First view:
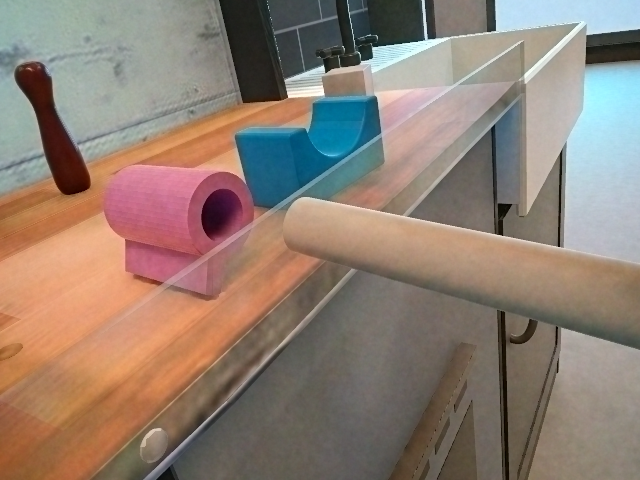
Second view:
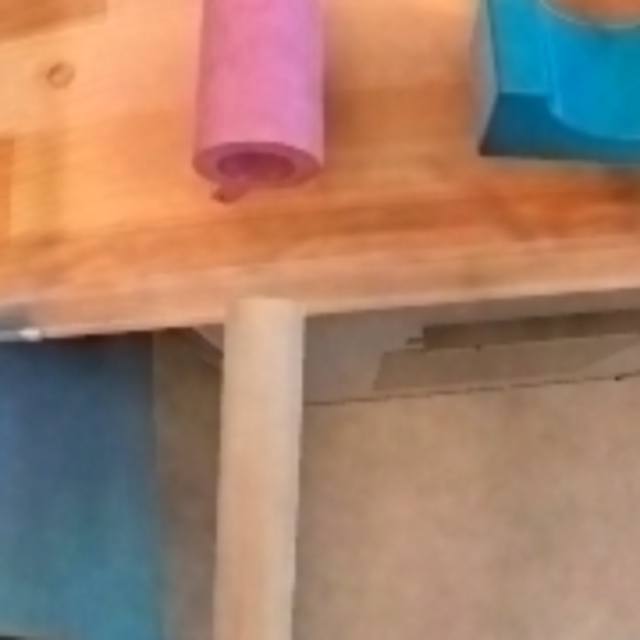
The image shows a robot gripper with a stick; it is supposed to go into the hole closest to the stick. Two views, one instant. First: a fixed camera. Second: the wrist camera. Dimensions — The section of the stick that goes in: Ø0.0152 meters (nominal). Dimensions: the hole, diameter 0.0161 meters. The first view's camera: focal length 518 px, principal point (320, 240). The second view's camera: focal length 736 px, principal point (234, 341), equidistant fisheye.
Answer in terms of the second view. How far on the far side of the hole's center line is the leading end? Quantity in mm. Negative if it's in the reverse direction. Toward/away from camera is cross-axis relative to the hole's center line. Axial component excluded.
0

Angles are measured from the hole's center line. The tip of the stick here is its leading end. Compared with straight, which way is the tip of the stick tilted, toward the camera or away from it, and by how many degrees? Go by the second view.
Toward the camera, 4°

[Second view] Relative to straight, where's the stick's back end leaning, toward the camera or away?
It's leaning away from the camera.

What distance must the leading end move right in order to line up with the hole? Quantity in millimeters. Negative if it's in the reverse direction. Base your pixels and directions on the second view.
-3

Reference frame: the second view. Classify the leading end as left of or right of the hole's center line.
right

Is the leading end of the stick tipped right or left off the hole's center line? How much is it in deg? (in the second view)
0 degrees
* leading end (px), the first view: (300, 224)
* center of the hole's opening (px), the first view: (222, 215)
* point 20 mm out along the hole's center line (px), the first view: (272, 223)
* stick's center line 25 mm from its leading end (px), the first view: (381, 244)
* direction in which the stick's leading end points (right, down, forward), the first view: [-0.79, -0.20, 0.58]
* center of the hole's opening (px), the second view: (256, 167)
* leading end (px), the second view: (265, 302)
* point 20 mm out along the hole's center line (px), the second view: (253, 262)
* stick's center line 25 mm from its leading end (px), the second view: (259, 432)
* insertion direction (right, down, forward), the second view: [0.04, -0.99, 0.16]
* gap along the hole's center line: 28 mm
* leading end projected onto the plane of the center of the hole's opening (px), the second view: (269, 168)
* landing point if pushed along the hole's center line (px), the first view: (229, 214)
